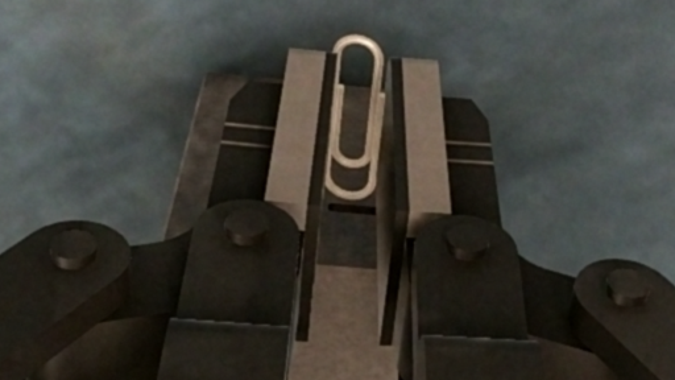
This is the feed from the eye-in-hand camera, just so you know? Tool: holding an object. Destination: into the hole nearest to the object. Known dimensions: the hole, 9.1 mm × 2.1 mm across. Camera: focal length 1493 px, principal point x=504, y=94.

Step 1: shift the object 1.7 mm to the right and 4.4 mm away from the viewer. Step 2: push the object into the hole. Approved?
Not yet. Roll the object 10 deg anticlockwise, as seen from its tail end. Then make that move, and slide it straight in.

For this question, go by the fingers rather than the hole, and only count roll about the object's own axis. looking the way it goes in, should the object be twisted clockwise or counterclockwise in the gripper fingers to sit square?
counterclockwise

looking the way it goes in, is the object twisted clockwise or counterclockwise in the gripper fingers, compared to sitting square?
clockwise
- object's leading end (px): x=346, y=198
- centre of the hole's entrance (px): x=357, y=209
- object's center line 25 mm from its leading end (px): x=361, y=58
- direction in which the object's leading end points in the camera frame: [-0.14, 0.82, 0.55]
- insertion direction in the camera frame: [-0.13, 0.83, 0.54]
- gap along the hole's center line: 5.4 mm
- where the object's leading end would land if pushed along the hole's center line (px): x=344, y=226
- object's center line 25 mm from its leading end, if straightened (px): x=360, y=56
